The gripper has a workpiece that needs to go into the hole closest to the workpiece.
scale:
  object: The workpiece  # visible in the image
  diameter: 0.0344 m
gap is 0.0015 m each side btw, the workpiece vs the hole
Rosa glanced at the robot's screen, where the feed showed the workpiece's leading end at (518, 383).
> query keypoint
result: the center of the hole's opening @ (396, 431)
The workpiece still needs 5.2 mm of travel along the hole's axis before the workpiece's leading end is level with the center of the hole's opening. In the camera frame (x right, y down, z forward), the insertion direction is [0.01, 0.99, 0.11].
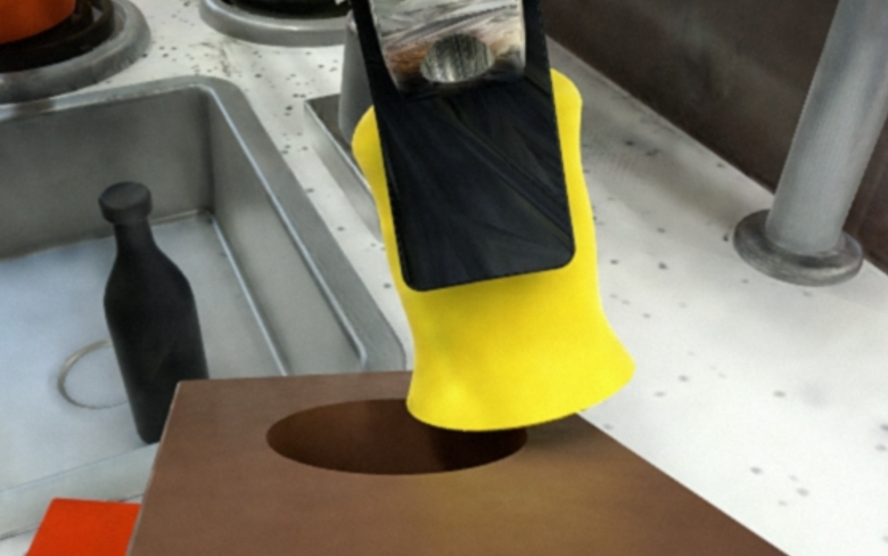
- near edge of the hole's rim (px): (385, 474)
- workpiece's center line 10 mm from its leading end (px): (505, 321)
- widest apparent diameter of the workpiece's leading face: 232 px
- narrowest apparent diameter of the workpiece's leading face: 82 px
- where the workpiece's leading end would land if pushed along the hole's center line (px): (518, 417)
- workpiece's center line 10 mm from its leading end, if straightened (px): (519, 318)
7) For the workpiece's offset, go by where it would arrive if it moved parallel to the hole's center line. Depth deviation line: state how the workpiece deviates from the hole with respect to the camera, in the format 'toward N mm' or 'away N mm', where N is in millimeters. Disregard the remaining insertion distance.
away 8.5 mm
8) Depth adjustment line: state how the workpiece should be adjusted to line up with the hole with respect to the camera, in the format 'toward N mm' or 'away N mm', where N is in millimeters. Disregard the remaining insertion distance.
toward 8.5 mm
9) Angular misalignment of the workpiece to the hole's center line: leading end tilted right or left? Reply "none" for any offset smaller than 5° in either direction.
right
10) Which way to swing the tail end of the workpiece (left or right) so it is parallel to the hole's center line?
right
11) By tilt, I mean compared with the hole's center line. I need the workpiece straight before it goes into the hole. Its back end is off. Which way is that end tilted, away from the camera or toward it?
Toward the camera.
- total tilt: 14°
